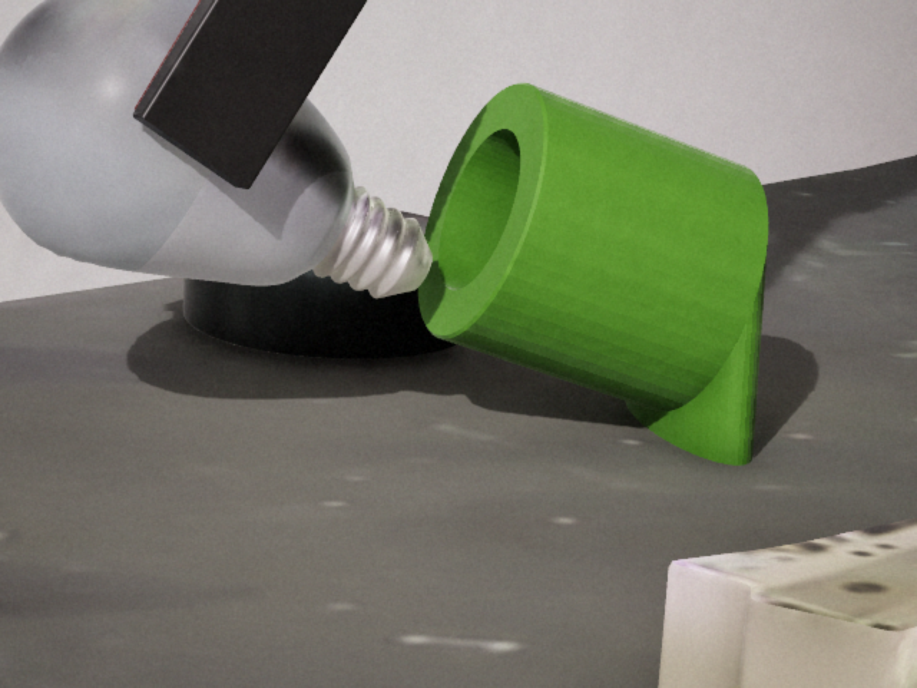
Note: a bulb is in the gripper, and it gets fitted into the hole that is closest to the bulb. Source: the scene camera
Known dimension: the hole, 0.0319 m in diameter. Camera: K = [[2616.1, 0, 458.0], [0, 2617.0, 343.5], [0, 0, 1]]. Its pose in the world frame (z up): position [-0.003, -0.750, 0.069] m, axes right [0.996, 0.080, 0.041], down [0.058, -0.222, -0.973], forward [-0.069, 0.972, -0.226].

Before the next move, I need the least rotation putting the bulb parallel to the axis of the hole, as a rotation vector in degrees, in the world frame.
[3, -7, 1]
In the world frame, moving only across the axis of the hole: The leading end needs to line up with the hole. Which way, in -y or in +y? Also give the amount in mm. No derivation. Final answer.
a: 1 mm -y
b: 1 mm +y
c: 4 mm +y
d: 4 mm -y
c
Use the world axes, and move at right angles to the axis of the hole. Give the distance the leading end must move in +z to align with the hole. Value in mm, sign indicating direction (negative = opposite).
14
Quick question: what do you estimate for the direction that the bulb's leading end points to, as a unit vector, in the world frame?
[0.83, 0.33, -0.46]
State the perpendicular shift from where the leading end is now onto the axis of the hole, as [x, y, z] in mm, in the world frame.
[3.6, 3.9, 13.5]
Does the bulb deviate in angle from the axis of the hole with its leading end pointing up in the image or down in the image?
Down
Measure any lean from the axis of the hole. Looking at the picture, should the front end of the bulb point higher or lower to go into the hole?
higher
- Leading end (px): (425, 273)
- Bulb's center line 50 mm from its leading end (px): (189, 152)
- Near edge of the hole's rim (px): (508, 218)
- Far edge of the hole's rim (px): (450, 200)
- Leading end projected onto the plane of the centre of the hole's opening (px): (454, 283)
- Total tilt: 8°
